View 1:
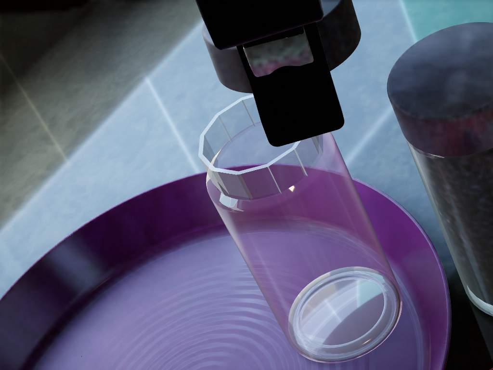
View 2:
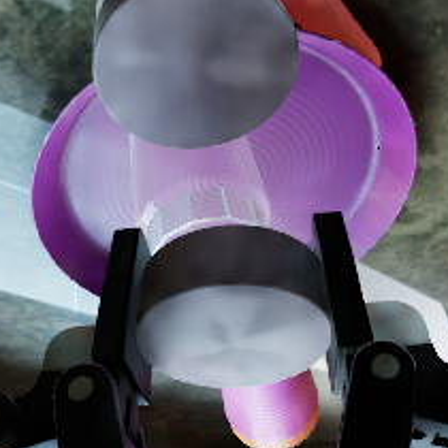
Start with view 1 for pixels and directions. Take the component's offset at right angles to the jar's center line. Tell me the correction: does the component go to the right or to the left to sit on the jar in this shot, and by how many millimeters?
To the left, 18.7 millimeters

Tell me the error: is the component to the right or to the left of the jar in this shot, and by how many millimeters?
To the right, 18.7 millimeters

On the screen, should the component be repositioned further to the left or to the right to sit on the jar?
It should be repositioned further to the left.

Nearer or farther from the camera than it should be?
nearer

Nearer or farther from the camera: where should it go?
farther

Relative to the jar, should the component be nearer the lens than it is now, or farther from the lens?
Farther

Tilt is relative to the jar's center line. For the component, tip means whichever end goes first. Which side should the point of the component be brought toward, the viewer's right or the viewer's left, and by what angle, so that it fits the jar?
The viewer's right, 5°

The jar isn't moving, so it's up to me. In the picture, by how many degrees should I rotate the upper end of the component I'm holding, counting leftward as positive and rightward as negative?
5°

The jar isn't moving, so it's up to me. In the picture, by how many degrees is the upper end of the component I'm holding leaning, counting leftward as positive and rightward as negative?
-5°

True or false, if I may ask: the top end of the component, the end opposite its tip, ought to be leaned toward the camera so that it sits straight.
True

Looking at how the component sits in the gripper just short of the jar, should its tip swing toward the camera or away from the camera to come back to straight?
Its tip should swing 8° away from the camera.
